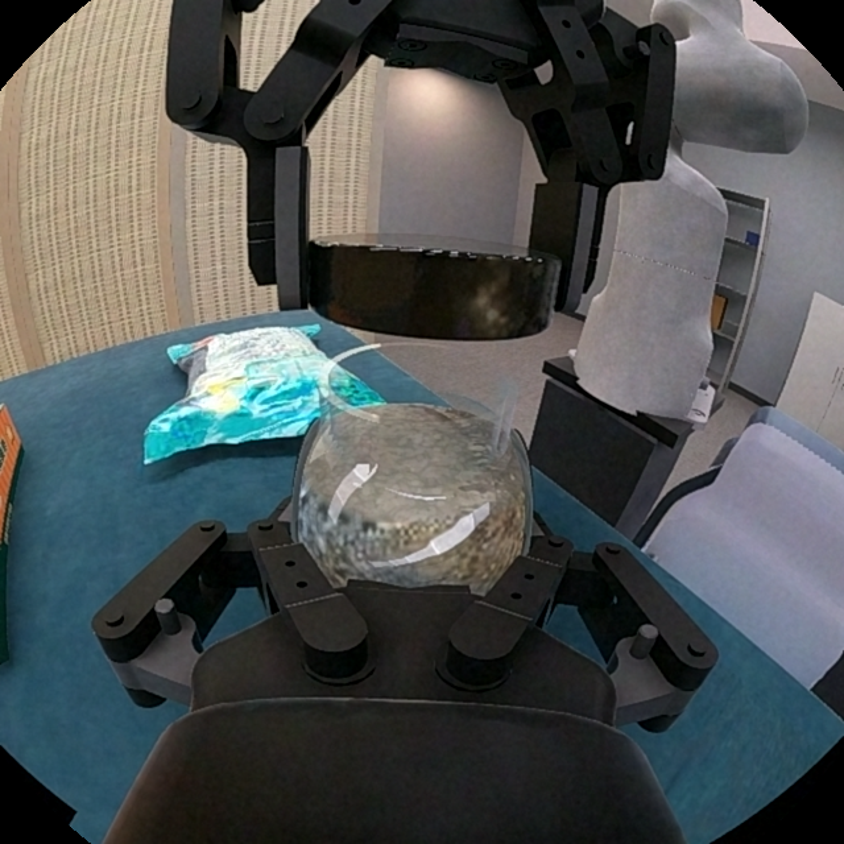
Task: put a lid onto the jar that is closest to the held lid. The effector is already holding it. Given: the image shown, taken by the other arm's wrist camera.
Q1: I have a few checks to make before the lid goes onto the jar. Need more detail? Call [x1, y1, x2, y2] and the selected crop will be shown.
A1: [180, 90, 620, 530]
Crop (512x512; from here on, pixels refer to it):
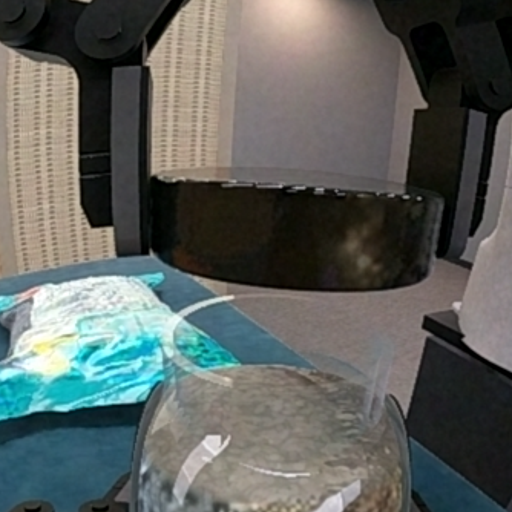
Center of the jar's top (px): [278, 331]
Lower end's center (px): [293, 247]
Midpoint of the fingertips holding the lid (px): [296, 239]
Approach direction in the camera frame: [-0.07, 0.85, 0.52]
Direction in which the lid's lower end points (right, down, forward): [-0.06, 0.85, 0.52]
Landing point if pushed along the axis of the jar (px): [286, 335]
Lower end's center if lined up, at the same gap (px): [284, 245]
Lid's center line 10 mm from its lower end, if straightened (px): [296, 206]
